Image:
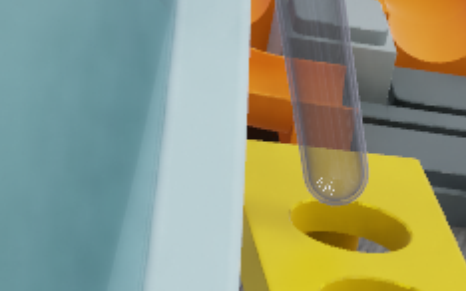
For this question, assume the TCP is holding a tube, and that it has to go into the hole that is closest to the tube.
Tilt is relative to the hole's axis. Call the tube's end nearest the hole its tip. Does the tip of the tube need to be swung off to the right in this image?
No.

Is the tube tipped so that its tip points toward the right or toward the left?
Its tip points toward the right.

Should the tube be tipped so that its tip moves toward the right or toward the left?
Its tip should move toward the left.

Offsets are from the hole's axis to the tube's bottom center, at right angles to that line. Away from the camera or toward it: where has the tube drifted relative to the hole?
Toward it

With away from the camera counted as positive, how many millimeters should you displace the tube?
3.4 mm

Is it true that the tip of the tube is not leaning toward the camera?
Yes

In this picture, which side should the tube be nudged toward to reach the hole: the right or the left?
It should be nudged toward the right.

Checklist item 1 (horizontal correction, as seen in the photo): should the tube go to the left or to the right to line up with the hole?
Right

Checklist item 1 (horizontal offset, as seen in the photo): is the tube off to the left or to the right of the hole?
Left
